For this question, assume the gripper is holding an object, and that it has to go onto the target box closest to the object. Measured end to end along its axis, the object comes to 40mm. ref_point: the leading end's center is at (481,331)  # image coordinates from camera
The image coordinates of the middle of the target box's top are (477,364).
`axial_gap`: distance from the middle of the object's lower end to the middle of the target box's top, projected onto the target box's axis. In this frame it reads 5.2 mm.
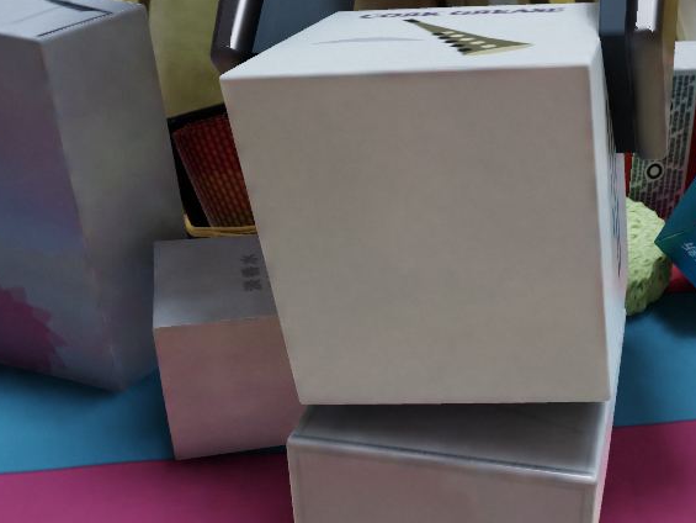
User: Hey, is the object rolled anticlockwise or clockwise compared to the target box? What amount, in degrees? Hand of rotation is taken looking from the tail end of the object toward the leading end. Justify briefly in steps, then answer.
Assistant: Across its leading end, its midline runs from (345,333) to (621,328)
Matched to the target box, that would run from (346,332) to (621,329)
So it's rolled about 1° anticlockwise
Answer: 1 degree anticlockwise
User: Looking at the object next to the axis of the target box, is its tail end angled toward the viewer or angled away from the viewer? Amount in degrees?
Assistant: 4 degrees away
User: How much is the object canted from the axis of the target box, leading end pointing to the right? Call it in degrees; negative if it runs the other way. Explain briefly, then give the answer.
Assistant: Leading end at (481,331)
30 mm back along its center line: (452,116)
If it were straight, that would be at (484,121)
The difference has a component of 32.8 px to the left
At about 8.18 px/mm, that's 32.8 / 8.18 = 4.0 mm
Its tail end leans asin(4.0 / 30) = 8° that way, so its leading end points to the right
Answer: 8
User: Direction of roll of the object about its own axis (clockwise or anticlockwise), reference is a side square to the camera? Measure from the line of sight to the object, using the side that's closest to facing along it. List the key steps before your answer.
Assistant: Across its leading end, its midline runs from (345,333) to (621,328)
Square to the camera, that would run from (339,349) to (619,313)
So it's rolled about 14° clockwise
Answer: Clockwise
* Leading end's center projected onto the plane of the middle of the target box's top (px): (481,362)
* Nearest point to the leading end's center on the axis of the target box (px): (477,332)
